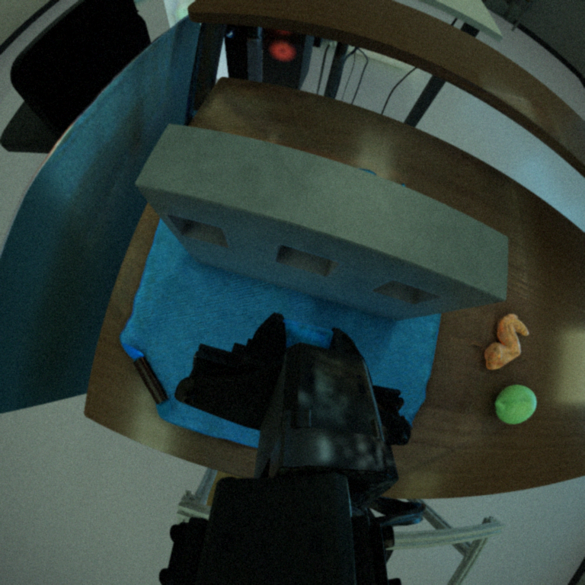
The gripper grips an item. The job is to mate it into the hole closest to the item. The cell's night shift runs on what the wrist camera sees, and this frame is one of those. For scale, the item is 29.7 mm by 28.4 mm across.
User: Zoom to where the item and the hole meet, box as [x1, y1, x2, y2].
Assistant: [250, 200, 400, 350]
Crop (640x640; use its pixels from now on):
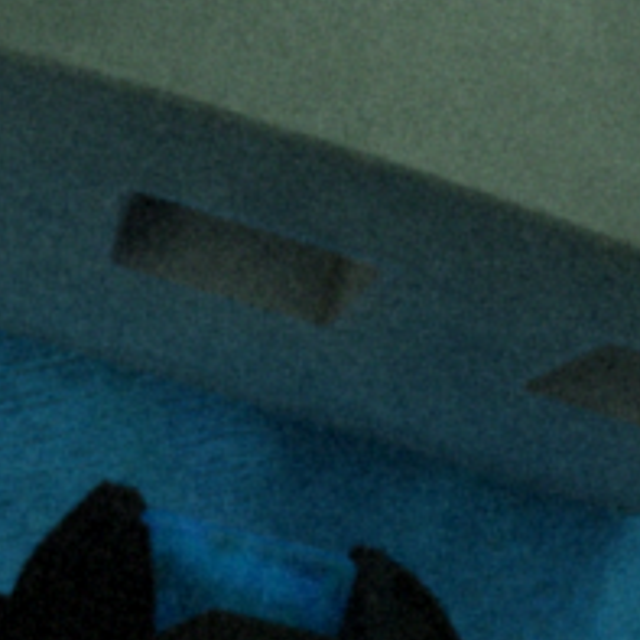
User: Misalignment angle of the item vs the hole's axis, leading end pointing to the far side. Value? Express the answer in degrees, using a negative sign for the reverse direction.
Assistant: -6
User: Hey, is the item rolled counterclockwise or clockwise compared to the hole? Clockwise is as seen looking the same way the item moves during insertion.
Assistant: clockwise
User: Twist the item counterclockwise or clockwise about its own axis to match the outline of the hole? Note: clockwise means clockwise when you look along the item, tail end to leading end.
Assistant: counterclockwise
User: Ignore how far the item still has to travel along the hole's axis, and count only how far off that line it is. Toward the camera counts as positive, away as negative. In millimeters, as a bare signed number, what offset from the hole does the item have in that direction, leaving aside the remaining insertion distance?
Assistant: -5.7
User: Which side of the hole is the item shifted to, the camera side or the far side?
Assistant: The far side, 5.7 mm.
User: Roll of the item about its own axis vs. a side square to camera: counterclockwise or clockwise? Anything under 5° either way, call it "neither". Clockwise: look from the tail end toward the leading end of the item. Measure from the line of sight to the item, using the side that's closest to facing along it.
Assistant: clockwise
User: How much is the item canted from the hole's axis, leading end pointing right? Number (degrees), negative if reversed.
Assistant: -1
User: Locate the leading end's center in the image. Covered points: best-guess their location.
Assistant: (235, 527)
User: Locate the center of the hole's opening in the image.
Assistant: (235, 265)
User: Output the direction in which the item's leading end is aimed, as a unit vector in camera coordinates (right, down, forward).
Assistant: [0.26, -0.96, 0.08]
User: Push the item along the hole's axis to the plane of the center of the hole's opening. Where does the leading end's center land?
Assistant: (297, 294)
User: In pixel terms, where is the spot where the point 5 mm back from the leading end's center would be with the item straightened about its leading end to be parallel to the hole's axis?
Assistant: (225, 563)
